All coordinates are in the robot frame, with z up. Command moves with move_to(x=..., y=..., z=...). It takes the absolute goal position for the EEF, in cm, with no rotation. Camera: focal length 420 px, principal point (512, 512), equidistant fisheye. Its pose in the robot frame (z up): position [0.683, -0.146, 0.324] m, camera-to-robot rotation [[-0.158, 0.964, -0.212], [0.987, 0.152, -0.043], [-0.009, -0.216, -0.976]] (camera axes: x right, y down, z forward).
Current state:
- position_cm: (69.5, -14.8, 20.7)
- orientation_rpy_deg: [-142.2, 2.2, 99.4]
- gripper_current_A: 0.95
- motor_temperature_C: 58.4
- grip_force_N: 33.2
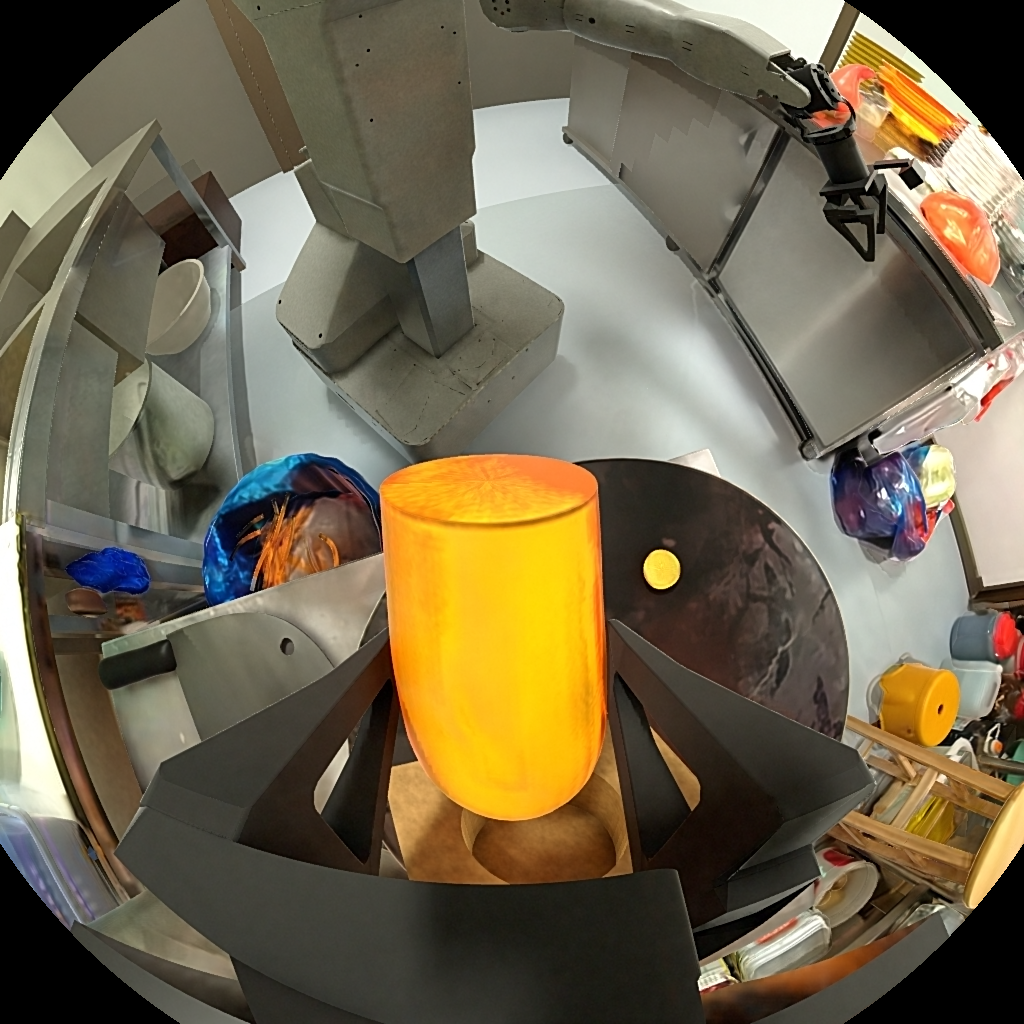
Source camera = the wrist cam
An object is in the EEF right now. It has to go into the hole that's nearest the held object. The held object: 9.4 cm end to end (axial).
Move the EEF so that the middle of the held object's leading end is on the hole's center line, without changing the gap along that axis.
move_to(x=69.7, y=-13.6, z=21.3)
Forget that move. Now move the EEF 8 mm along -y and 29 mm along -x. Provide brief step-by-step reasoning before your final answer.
Now at (69.5, -14.8, 20.7)
Move by (-2.9, -0.8, 0.0)
x: 69.5 - 2.9 = 66.6
y: -14.8 - 0.8 = -15.6
z: 20.7 + 0.0 = 20.7
Answer: move_to(x=66.6, y=-15.6, z=20.7)
